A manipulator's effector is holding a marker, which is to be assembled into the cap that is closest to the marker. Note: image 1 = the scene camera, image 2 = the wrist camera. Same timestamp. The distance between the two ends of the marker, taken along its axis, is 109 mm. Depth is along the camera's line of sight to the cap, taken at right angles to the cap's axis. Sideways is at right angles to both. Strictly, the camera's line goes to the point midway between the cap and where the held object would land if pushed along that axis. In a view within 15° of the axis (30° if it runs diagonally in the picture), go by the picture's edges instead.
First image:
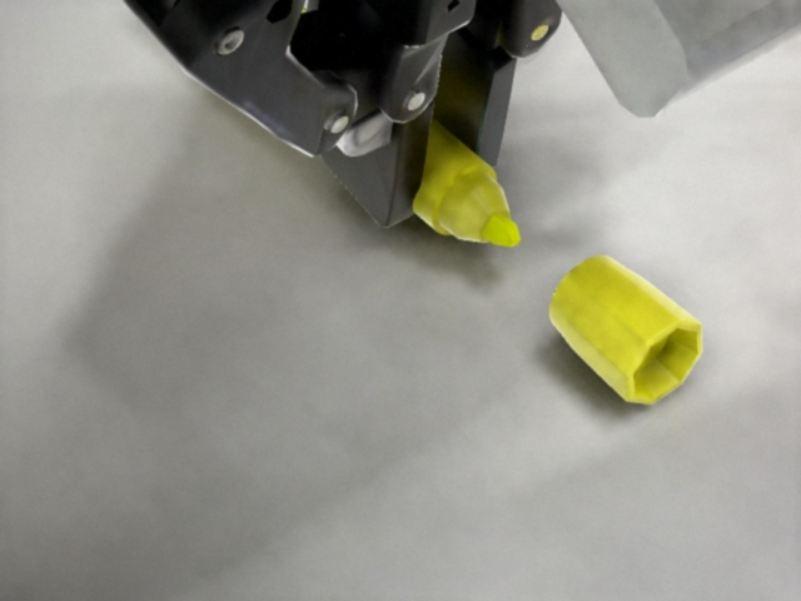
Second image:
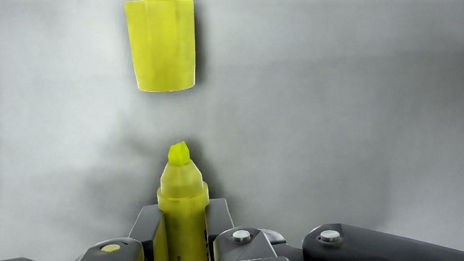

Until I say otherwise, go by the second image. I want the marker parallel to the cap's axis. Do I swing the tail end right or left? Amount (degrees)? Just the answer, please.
Left, 1°
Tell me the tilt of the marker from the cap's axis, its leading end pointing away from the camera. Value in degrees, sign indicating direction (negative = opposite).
1
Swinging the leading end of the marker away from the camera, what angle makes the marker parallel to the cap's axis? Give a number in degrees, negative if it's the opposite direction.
-1
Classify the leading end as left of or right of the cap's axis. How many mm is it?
Right, 2 mm
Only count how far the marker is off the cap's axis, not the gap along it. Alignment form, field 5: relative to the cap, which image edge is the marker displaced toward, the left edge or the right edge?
Right edge
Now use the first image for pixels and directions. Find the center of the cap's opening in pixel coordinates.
[582, 291]
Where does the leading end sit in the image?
[517, 245]
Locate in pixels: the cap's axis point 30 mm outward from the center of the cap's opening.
[481, 203]
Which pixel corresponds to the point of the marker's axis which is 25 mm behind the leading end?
[433, 173]
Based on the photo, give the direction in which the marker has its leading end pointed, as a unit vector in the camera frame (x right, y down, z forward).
[0.62, 0.56, -0.55]
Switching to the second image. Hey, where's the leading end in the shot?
[178, 140]
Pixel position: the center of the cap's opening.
[166, 86]
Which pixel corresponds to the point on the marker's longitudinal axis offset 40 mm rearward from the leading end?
[190, 255]
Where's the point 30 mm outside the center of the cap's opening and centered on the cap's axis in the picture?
[175, 181]
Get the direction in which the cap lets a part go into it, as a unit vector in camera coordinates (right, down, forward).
[-0.04, -0.96, -0.29]
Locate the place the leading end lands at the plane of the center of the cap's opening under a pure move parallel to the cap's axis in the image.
[173, 86]
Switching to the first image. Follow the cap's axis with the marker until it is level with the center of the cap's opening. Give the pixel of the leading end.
[574, 295]
